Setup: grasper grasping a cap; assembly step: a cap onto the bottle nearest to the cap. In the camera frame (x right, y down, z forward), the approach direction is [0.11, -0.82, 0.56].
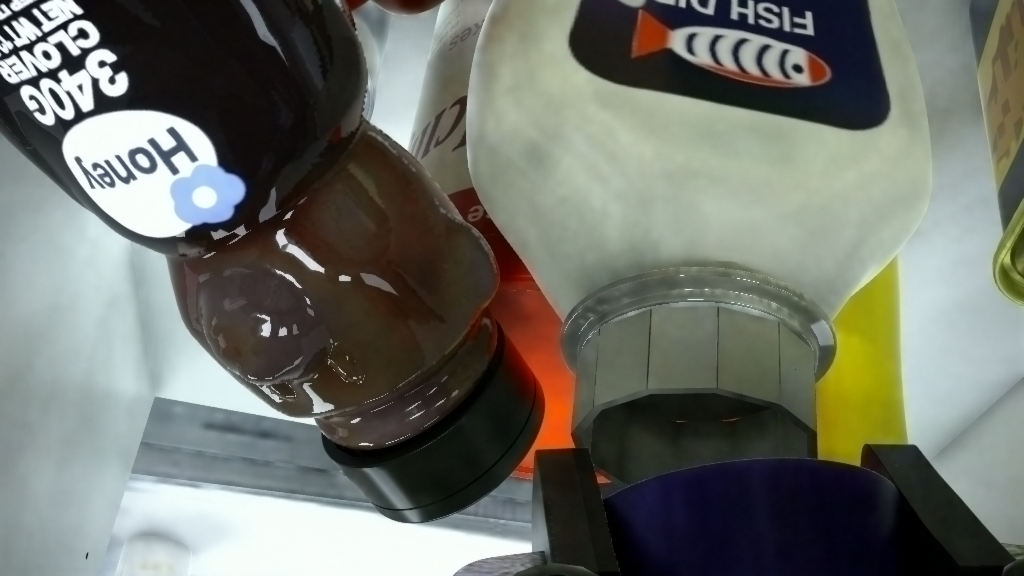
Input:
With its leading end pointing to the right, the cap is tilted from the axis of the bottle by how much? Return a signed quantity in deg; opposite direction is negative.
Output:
-7
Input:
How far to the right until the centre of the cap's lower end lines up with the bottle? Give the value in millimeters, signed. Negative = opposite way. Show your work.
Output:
Leading end at (738, 514), bottle at (693, 449)
Gap along the axis ≈ 12.9 mm
Pushed straight on, it lands at (738, 427)
Its miss has a component of 44.6 px to the right
Scale that way ≈ 7.25 px/mm
Offset = 44.6 / 7.25 = 6.2 mm
So: -6.2
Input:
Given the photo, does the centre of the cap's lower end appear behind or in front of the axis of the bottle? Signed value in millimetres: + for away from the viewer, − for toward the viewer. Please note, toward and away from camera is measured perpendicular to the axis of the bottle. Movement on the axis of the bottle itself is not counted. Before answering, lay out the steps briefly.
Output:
Leading end at (738, 514), bottle at (693, 449)
Gap along the axis ≈ 12.9 mm
Pushed straight on, it lands at (738, 427)
Its miss has a component of 23.4 px toward the viewer
Scale that way ≈ 3.32 px/mm
Offset = 23.4 / 3.32 = 7.0 mm
So: -7.0
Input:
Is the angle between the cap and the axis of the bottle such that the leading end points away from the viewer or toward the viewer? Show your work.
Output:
If it were straight, the cap would be seen about 66° from end-on
It's seen about 70° from end-on
Its rear end leans 70 - 66 = 4° away from the viewer, so its leading end points toward the viewer
So: toward
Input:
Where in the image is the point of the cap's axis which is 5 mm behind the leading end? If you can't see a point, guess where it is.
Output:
(742, 551)
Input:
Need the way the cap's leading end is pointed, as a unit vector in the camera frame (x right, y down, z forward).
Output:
[-0.02, -0.86, 0.51]
